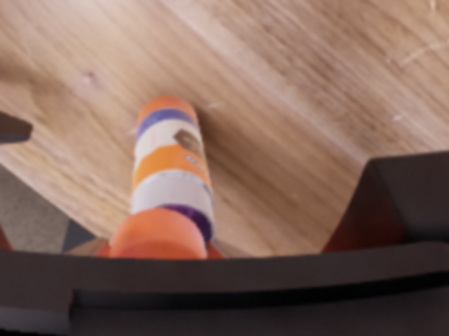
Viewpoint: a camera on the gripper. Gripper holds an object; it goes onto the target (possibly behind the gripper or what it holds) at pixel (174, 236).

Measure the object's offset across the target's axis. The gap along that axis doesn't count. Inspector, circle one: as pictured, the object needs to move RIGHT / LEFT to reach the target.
Right
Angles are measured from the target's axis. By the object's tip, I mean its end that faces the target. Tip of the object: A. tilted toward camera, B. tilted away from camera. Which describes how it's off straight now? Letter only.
B
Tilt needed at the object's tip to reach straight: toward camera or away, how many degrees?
Toward, 10°
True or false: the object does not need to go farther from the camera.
True
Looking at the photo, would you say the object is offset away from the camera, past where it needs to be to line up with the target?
Yes
